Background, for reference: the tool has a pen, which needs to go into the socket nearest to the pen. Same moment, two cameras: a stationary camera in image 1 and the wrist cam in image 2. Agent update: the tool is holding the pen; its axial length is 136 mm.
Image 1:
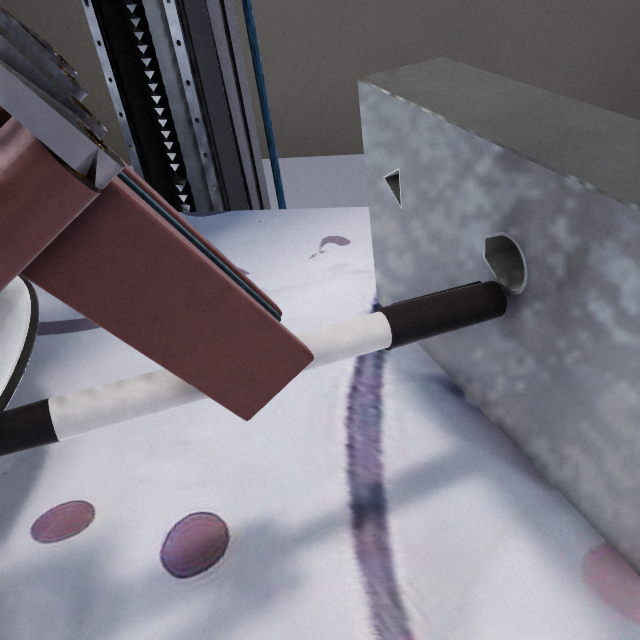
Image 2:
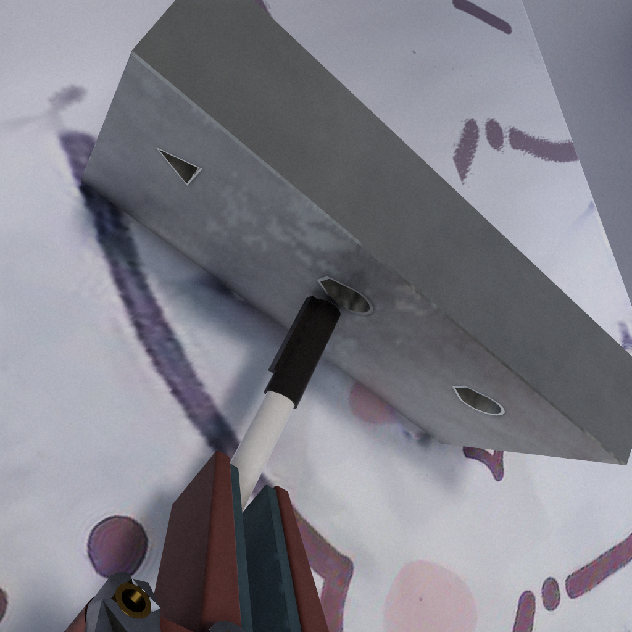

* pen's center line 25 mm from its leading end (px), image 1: (412, 318)
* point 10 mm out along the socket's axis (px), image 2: (330, 323)
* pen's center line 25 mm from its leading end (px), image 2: (291, 371)

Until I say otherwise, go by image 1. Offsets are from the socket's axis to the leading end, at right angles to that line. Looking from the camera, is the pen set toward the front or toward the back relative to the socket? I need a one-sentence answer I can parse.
It is set toward the back.

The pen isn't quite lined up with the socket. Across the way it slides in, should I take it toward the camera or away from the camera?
toward
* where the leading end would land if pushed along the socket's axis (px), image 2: (327, 300)
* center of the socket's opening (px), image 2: (345, 296)
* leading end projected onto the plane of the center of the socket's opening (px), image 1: (501, 294)

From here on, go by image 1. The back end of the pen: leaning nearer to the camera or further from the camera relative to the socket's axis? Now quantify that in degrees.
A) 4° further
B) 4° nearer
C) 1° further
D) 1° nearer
B

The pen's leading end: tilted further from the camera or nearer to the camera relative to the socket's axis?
further
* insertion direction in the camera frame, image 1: [0.92, -0.31, 0.24]
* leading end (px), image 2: (324, 305)
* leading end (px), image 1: (495, 296)
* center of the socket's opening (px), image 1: (504, 261)
